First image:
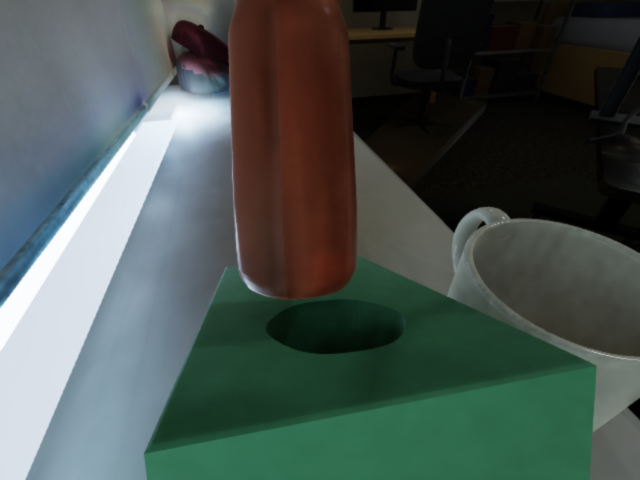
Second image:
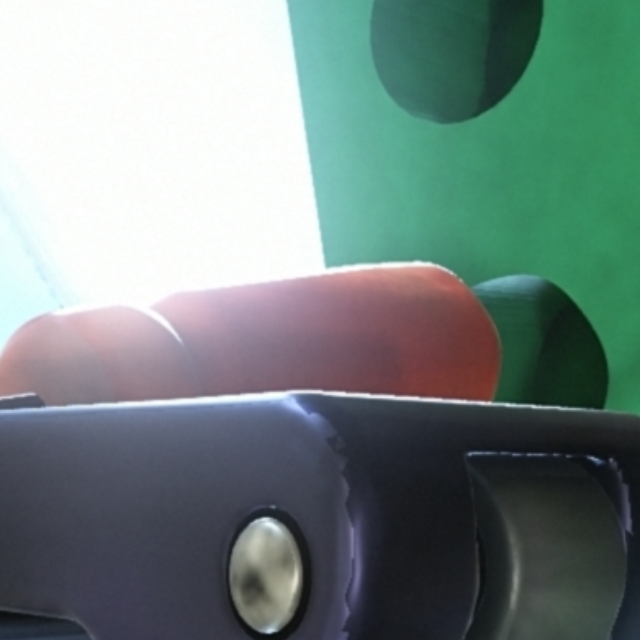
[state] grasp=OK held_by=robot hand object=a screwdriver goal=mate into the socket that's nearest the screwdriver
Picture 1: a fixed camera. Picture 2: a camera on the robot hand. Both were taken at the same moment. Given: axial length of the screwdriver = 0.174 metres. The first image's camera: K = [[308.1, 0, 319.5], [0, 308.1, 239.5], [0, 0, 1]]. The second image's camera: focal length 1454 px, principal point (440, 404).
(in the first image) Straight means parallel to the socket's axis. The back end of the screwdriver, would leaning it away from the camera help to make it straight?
Yes
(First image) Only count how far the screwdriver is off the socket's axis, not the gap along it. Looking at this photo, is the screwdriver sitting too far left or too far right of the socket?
It's sitting too far left.
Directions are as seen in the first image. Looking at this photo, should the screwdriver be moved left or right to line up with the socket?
It should be moved right.
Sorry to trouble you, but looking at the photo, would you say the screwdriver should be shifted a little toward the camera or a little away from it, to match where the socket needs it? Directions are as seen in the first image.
toward
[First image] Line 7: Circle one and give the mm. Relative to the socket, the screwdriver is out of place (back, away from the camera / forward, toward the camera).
Back, away from the camera, 4.4 mm
